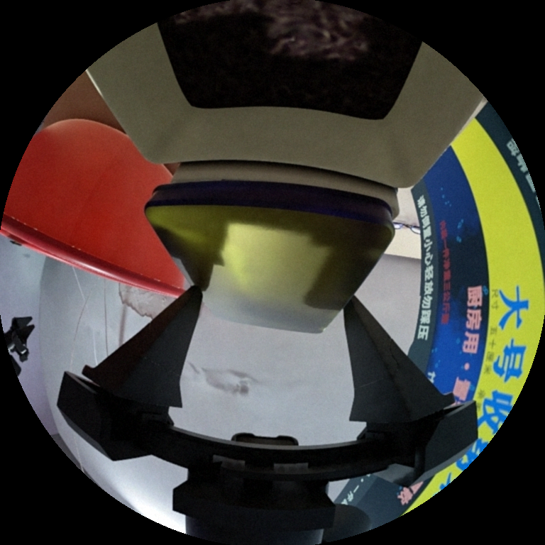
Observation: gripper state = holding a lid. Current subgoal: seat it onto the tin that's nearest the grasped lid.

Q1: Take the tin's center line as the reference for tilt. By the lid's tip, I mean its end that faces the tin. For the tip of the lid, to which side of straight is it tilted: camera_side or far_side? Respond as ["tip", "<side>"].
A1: ["tip", "far_side"]
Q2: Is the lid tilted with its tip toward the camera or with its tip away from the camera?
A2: It's tilted 18.6° with its tip away from the camera.
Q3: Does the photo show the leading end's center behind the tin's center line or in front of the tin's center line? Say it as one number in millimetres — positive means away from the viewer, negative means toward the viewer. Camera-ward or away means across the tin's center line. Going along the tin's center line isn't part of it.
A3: -1
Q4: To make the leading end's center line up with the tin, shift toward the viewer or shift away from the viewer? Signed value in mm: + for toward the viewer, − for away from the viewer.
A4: -1
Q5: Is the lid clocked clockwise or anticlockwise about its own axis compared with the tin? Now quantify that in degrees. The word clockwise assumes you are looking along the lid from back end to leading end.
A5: 2.0 degrees anticlockwise
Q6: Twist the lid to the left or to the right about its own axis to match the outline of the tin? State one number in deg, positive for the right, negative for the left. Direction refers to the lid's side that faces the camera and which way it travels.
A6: +2.0
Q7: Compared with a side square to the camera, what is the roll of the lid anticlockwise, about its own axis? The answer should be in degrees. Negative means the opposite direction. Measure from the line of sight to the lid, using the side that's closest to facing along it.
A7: +7.7
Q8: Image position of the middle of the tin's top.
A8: (279, 248)
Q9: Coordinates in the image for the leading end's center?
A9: (267, 280)
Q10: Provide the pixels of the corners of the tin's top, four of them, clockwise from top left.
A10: (163, 178), (407, 208), (327, 280), (232, 265)
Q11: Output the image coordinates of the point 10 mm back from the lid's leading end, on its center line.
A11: (264, 295)
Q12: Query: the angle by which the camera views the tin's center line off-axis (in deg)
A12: 69.0
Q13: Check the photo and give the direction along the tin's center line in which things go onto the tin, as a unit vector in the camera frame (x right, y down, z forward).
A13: [0.16, -0.96, 0.23]
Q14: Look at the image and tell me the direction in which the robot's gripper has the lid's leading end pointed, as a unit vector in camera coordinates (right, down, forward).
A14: [0.16, -0.83, 0.53]
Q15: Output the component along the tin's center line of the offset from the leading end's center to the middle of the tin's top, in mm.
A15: 21
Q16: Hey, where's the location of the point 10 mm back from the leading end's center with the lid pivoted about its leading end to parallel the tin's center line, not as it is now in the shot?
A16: (264, 297)
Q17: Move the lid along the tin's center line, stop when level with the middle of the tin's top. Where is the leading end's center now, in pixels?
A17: (272, 246)
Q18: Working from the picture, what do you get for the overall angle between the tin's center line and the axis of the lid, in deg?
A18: 18.6
